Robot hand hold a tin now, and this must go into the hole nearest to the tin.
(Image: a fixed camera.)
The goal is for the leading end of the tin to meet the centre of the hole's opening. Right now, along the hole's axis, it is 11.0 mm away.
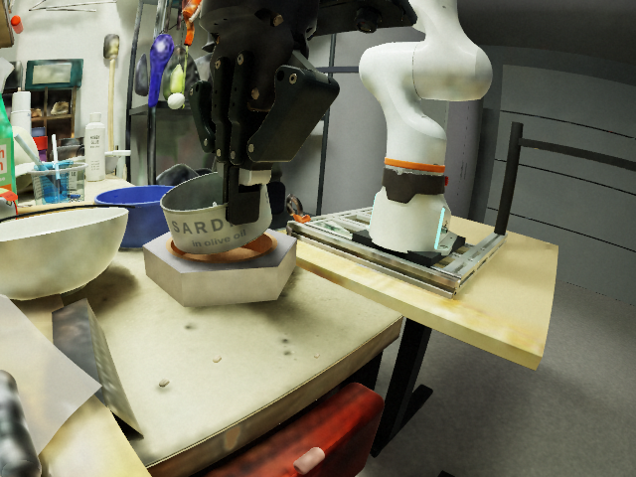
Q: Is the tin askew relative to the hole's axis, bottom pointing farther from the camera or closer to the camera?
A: Farther

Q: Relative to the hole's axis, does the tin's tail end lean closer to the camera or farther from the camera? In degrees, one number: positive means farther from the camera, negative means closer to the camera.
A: -9

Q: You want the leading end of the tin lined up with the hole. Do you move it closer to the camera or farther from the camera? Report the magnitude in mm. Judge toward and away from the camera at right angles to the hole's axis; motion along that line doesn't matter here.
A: Unclear from this view: probably between 3.0 mm closer and 8.0 mm farther. A closer look or another angle would help.
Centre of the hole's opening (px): (221, 241)
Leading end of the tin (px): (222, 228)
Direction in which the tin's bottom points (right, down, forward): [0.09, 0.86, 0.49]
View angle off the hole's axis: 71 degrees
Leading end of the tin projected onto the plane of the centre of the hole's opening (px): (222, 241)
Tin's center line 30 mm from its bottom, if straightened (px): (222, 190)
